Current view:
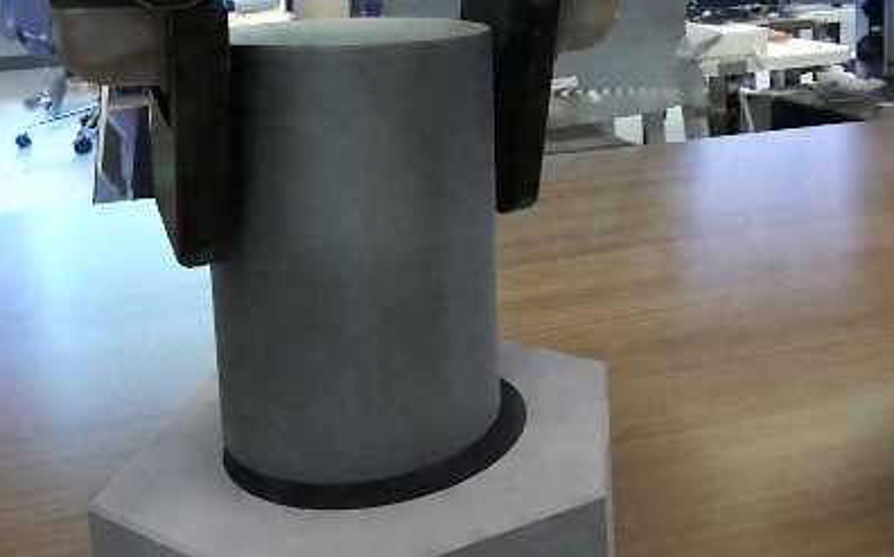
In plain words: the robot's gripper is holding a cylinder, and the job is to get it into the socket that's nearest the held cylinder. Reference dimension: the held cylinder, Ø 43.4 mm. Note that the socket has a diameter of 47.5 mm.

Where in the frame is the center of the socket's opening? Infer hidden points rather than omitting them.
[379, 424]

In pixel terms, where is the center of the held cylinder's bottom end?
[365, 411]

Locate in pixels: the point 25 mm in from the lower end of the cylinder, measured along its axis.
[358, 263]

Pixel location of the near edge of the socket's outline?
[387, 505]

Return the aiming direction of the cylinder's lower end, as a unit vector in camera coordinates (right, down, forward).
[0.01, 0.99, 0.16]

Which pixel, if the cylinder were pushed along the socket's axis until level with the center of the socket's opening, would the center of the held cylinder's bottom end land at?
[366, 421]

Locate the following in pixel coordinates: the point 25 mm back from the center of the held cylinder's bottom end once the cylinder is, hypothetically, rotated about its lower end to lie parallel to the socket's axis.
[353, 263]

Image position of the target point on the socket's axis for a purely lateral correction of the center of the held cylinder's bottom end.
[378, 414]
